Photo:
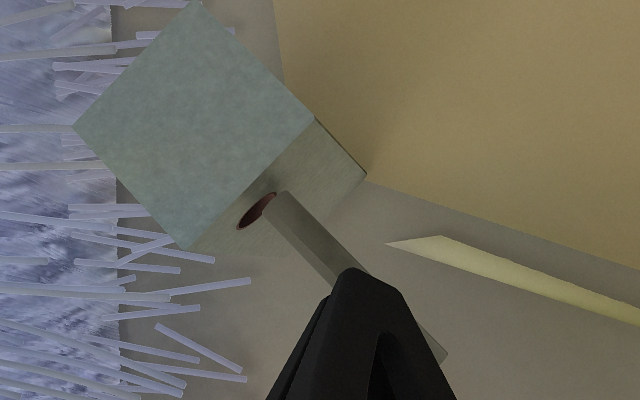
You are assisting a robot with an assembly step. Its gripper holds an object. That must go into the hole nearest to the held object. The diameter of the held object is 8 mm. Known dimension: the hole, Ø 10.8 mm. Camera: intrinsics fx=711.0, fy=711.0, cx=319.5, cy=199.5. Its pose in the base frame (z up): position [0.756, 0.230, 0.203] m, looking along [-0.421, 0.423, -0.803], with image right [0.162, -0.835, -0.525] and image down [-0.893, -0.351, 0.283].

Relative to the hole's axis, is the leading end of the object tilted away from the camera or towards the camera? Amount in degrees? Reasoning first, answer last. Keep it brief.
Leading end at (274, 202)
20 mm back along its center line: (337, 266)
If it were straight, that would be at (336, 266)
The difference has a component of 0.3 px away from the camera
At about 0.56 px/mm, that's 0.3 / 0.56 = 0.5 mm
Its back end leans asin(0.5 / 20) = 1° that way, so its leading end points towards the camera
Final answer: Towards, 1°
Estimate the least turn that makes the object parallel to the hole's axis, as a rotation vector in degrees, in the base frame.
[-1, 1, 0]
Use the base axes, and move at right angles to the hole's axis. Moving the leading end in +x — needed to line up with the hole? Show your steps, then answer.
Move right ≈ -4.2 mm, along [0.71, -0.33, -0.62]
Move away from the camera ≈ 2.7 mm, along [-0.56, 0.27, -0.78]
x: -4.2 × 0.71 + 2.7 × -0.56 = -4.5 mm
Final answer: No
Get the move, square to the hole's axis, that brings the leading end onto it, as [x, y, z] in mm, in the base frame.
[-4.5, 2.1, 0.5]
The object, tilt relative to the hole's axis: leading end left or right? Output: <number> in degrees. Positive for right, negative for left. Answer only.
-1
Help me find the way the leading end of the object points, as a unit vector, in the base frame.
[0.44, 0.90, 0.03]
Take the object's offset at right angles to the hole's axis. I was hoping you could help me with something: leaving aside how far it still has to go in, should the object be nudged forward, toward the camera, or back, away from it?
back
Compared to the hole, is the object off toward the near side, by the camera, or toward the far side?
Toward the near side, 2.7 mm.
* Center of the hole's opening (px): (256, 211)
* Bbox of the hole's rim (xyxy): [238, 193, 274, 228]
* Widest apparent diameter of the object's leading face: 36 px
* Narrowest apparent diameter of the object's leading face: 8 px
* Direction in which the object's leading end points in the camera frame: [-0.70, -0.70, 0.18]
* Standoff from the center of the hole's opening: 2.0 mm
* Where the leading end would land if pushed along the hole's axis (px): (268, 196)
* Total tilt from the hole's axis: 2°
